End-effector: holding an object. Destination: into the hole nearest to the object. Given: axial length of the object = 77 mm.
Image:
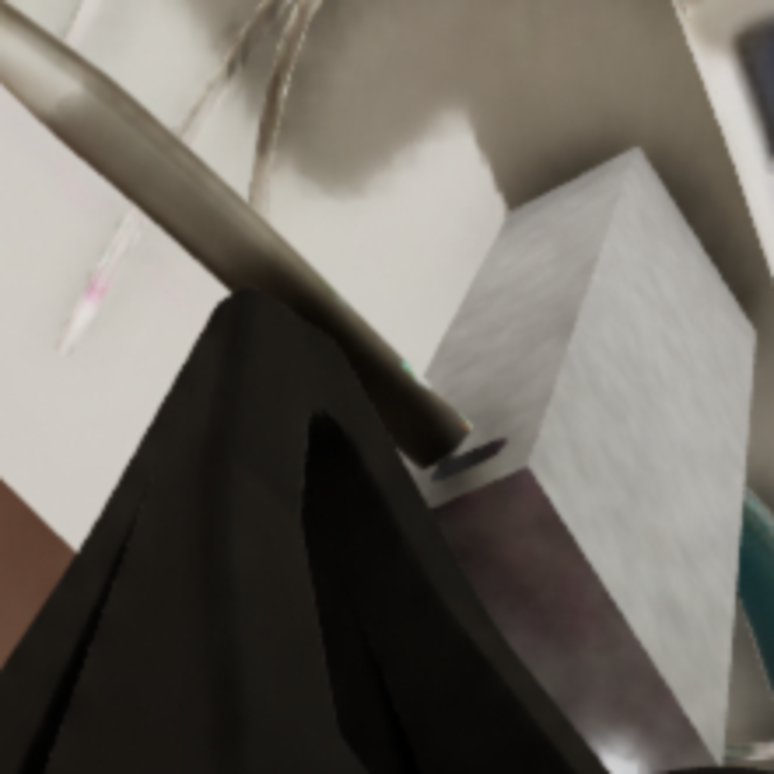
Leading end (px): (452, 453)
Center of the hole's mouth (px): (468, 459)
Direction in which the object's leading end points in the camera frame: [0.73, 0.68, 0.05]

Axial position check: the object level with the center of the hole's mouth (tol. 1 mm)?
Yes
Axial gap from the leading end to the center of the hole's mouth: 0 mm
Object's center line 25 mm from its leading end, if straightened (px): (324, 252)

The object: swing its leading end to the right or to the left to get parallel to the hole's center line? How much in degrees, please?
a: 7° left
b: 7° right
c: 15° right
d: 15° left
d

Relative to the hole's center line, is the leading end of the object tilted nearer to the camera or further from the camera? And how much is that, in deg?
0°

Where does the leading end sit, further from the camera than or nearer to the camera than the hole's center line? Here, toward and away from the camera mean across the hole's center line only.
Further
